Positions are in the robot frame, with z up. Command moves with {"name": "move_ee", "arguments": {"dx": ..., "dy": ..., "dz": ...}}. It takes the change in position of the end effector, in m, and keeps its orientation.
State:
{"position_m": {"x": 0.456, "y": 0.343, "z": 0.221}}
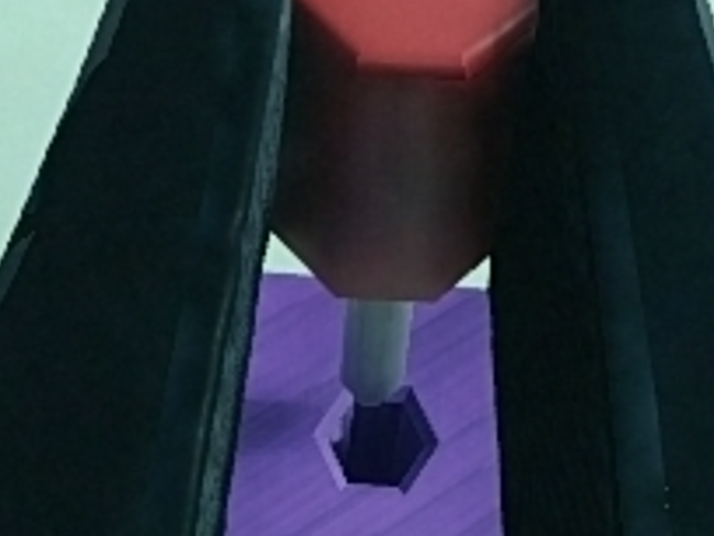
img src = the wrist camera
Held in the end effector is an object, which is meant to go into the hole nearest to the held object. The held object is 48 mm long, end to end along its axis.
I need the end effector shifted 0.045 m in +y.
{"name": "move_ee", "arguments": {"dx": 0.000, "dy": 0.045, "dz": 0.000}}
